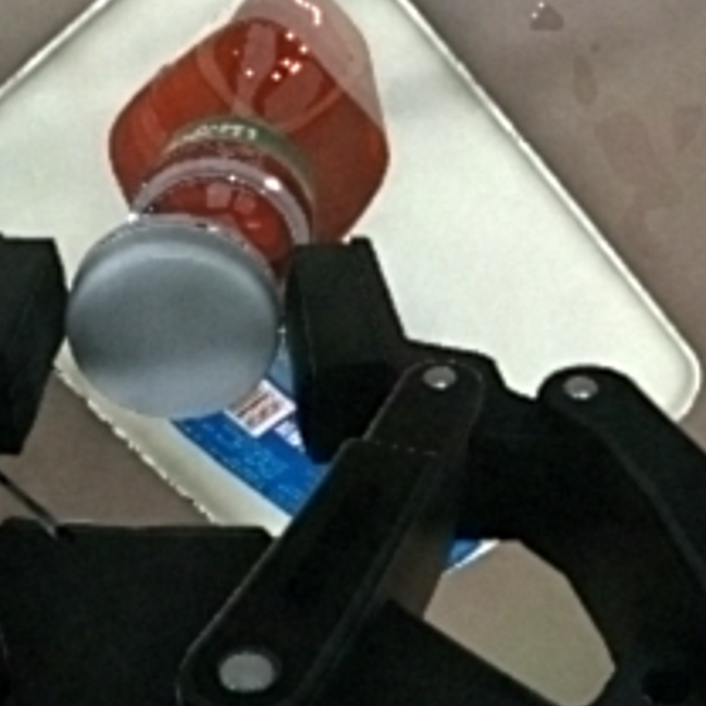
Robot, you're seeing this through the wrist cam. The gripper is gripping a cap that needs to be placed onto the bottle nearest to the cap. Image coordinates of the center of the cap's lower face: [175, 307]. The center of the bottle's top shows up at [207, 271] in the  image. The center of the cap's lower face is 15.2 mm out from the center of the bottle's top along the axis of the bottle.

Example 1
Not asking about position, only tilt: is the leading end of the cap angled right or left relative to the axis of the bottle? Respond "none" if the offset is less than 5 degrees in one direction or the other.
Left

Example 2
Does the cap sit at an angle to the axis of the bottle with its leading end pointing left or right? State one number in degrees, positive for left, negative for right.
7.0

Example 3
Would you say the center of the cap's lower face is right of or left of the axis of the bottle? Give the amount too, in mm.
Left, 3.4 mm

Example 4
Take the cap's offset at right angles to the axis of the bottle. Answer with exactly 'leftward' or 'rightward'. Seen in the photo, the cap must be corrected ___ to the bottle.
rightward

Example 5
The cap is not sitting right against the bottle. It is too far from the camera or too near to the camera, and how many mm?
Too far from the camera, by 2.3 mm.

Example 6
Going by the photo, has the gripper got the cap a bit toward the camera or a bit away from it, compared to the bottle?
A bit away from the camera, 2.3 mm.
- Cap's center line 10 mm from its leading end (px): [171, 334]
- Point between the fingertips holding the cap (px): [178, 277]
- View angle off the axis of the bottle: 26.1 degrees
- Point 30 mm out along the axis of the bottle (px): [183, 341]
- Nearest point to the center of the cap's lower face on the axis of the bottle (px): [196, 304]
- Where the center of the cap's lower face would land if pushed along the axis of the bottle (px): [188, 275]
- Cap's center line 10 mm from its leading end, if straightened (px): [165, 332]
